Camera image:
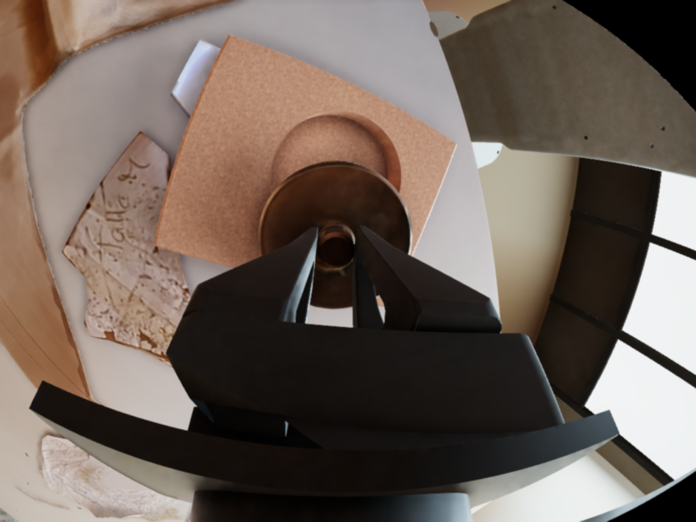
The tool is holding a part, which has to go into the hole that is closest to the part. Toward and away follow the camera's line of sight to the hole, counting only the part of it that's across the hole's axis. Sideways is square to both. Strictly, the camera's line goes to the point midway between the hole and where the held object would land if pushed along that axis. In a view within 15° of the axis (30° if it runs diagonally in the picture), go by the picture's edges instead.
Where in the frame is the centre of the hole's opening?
(339, 179)
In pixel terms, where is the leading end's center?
(335, 233)
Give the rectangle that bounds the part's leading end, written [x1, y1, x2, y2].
[264, 160, 406, 297]
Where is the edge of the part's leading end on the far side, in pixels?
(395, 265)
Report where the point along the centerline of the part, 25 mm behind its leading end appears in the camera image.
(335, 249)
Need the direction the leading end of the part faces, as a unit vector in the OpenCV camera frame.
[-0.05, -0.35, 0.93]
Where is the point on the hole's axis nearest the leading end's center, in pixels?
(346, 180)
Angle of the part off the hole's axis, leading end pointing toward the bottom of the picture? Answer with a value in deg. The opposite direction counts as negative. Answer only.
-9
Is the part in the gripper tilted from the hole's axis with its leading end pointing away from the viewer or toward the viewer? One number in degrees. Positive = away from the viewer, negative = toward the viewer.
14
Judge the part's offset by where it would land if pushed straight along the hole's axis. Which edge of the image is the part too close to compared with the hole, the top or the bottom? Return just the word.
bottom
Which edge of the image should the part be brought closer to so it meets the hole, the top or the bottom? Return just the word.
top
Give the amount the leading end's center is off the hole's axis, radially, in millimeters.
25.5 mm
